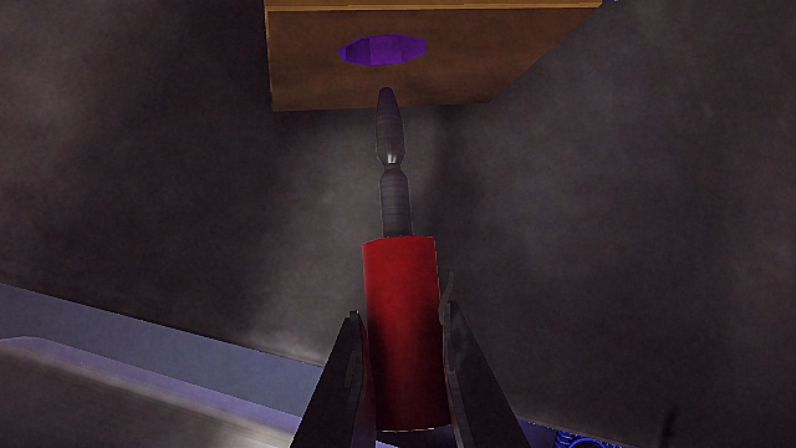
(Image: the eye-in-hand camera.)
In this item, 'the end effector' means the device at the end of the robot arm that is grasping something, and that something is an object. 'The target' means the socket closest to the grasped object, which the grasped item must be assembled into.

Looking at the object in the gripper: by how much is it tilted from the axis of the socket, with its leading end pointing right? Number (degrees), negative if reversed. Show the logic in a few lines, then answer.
Leading end at [385, 89]
50 mm back along its center line: [406, 333]
If it were straight, that would be at [407, 332]
The difference has a component of 0.7 px left
At about 5.1 px/mm, that's 0.7 / 5.1 = 0.1 mm
Its back end leans asin(0.1 / 50) = 0° that way
=> 0

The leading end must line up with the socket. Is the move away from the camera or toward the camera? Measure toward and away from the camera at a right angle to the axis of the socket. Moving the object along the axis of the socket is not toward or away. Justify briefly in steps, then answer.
Leading end at [385, 89], socket at [382, 51]
Gap along the axis ≈ 5.3 mm
Pushed straight in, it lands at [383, 64]
Its miss has a component of 13.2 px away from the camera
Scale that way ≈ 1.66 px/mm
Offset = 13.2 / 1.66 = 8.0 mm
=> toward

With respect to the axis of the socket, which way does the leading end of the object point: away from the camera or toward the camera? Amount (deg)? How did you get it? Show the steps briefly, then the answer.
If it were straight, the object would be seen about 74° from end-on
It's seen about 67° from end-on
Its back end leans 74 - 67 = 7° toward the camera, so its leading end points away from the camera
=> 7 degrees away

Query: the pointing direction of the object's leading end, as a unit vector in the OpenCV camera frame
[-0.08, -0.98, 0.20]

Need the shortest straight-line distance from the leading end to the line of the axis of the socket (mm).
7.9
